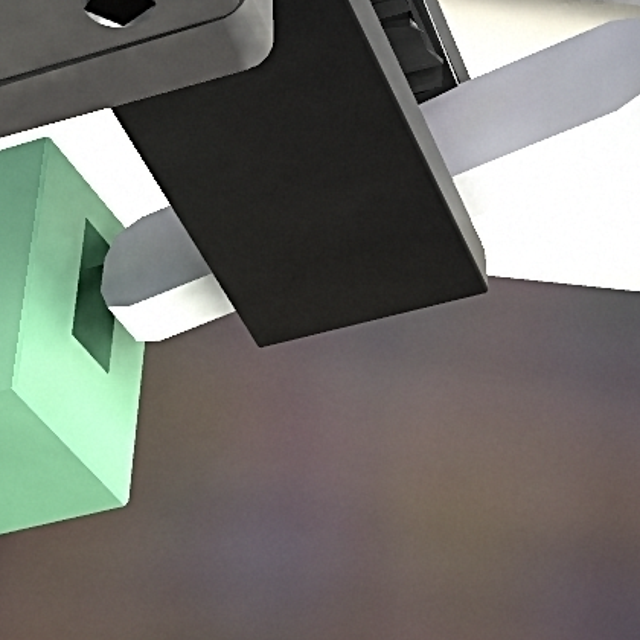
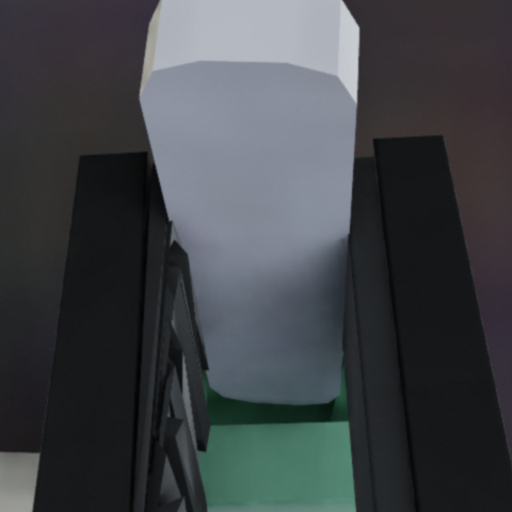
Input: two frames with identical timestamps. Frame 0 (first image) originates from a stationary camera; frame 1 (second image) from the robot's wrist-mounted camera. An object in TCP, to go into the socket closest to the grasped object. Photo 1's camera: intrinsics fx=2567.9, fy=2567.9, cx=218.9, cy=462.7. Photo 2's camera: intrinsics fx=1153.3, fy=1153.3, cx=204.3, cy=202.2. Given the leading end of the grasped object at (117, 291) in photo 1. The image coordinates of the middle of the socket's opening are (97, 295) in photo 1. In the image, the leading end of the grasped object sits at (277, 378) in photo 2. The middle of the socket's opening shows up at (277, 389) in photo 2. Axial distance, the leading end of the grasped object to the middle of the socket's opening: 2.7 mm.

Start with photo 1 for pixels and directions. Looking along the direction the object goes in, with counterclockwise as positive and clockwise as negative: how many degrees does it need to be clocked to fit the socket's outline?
7°

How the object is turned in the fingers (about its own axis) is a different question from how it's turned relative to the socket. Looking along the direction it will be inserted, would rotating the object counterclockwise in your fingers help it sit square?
Yes
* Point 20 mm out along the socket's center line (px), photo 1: (237, 258)
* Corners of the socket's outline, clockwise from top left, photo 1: (86, 217), (121, 259), (108, 374), (71, 334)
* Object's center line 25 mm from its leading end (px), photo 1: (288, 222)
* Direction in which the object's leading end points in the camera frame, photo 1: [-0.85, 0.31, 0.42]
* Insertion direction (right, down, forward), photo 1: [-0.89, 0.20, 0.42]
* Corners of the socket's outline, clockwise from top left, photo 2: (205, 359), (345, 355), (352, 421), (207, 425)
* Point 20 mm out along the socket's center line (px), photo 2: (286, 319)
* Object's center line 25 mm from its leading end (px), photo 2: (270, 301)
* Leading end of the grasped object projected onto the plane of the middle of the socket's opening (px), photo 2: (276, 386)
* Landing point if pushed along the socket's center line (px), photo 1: (99, 296)
